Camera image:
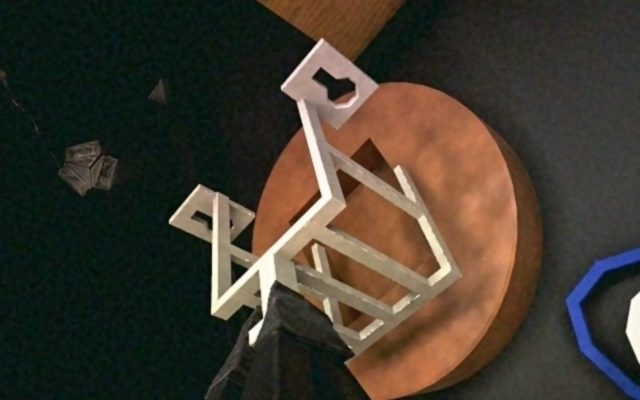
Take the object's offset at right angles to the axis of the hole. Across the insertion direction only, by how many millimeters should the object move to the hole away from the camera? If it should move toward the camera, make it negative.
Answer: +27 mm
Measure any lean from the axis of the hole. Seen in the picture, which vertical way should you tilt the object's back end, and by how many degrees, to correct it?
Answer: Down, 13°
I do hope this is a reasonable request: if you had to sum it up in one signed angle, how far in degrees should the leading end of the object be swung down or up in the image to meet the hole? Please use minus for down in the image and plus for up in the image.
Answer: +13°
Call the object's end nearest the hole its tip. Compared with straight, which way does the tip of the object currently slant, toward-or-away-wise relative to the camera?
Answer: Toward the camera
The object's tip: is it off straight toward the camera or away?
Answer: Toward, by 14°.
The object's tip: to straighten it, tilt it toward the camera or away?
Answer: Away, by 14°.
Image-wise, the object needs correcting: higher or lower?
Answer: Higher
